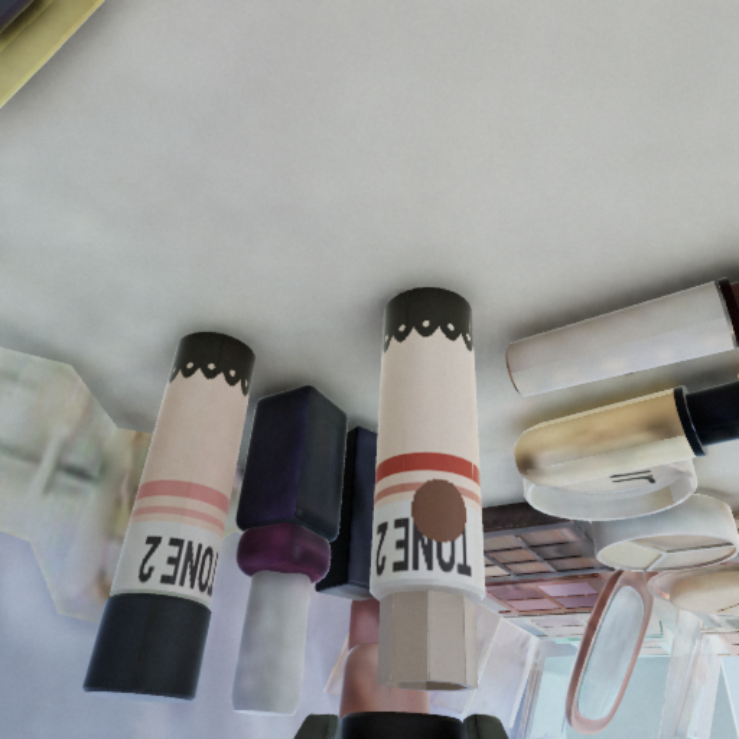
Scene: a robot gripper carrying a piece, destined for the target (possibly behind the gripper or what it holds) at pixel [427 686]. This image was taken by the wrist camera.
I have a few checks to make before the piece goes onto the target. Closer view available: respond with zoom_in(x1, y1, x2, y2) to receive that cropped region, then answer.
zoom_in(290, 509, 520, 739)
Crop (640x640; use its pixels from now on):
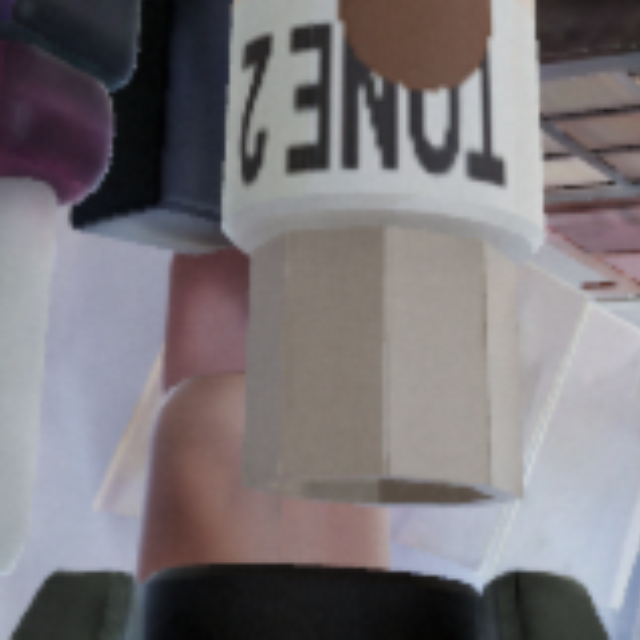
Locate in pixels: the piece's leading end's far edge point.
(315,598)
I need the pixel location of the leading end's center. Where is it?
(313,582)
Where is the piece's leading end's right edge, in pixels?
(488,589)
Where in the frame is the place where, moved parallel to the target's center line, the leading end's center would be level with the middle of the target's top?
(314,502)
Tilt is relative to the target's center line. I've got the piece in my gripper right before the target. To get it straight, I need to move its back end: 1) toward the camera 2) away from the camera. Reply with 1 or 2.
2
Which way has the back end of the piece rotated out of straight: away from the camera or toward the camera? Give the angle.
Toward the camera, 2°
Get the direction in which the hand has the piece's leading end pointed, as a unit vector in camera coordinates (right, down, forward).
[0.04, -0.82, 0.57]
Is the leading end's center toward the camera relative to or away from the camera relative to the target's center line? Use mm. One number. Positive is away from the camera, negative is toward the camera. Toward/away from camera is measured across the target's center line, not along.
+7.2
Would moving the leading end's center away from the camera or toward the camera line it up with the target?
Toward
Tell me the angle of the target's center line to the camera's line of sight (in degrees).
84°
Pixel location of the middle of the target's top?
(382,492)
